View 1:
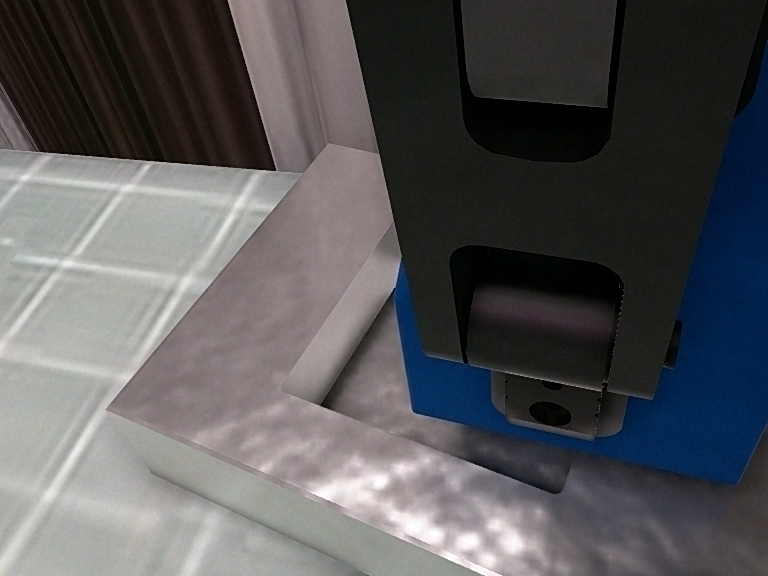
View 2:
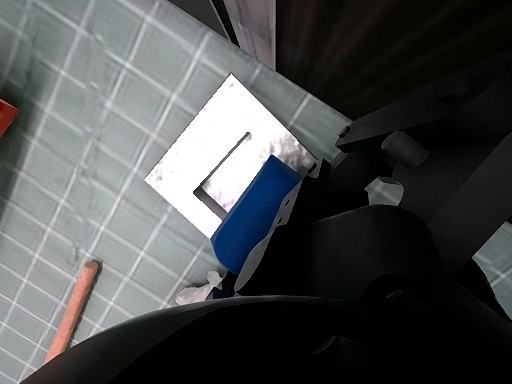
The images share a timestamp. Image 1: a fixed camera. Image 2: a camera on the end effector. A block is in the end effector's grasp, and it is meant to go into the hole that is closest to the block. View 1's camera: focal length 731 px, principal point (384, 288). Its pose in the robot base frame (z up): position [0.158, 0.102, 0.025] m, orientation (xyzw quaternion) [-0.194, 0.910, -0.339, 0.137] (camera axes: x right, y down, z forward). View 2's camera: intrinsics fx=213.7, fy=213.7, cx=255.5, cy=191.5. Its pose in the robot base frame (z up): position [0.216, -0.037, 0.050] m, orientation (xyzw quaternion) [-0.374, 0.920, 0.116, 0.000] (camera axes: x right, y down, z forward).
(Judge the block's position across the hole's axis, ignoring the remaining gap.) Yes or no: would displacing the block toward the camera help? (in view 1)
No
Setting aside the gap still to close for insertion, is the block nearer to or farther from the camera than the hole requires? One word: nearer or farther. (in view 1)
nearer
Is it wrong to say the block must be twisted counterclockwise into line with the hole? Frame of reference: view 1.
Yes
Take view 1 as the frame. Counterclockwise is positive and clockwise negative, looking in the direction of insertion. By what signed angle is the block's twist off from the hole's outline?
+8°
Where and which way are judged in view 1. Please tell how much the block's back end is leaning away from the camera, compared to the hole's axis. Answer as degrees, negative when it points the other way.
0
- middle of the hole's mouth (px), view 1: (467, 326)
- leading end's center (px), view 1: (588, 324)
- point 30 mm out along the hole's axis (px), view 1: (462, 234)
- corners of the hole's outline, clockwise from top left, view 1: (402, 207), (643, 266), (560, 496), (278, 390)
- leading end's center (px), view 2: (279, 213)
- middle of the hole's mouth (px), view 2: (249, 192)
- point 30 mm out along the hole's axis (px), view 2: (244, 202)
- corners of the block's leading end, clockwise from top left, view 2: (271, 153), (341, 205), (287, 266), (222, 220)
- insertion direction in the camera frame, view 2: [0.09, -0.21, 0.97]
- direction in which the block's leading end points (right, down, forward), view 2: [0.09, -0.21, 0.97]
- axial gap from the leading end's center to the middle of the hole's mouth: 5.5 mm
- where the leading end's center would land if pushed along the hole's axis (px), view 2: (279, 210)
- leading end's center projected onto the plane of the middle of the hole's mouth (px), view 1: (586, 340)
